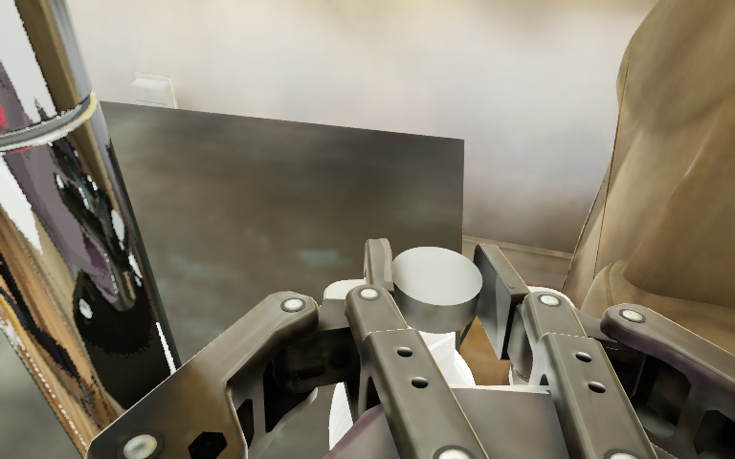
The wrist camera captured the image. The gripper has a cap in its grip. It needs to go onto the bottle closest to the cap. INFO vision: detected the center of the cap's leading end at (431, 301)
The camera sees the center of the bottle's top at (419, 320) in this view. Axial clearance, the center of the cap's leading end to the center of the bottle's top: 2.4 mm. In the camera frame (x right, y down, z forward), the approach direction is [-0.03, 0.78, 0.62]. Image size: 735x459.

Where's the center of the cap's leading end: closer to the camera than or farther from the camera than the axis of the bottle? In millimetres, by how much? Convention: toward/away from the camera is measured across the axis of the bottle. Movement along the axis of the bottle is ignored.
Farther, 7 mm
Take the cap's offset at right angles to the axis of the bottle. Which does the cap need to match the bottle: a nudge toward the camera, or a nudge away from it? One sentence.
It needs a nudge toward the camera.
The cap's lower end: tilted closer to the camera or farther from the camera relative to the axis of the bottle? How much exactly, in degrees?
Closer, 4°
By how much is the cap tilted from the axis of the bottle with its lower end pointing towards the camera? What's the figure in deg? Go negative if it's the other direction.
4
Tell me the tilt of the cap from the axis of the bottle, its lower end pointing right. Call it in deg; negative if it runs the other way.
-1
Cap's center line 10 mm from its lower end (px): (435, 278)
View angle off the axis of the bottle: 42°
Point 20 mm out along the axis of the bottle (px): (425, 275)
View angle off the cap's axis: 49°
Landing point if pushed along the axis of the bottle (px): (430, 306)
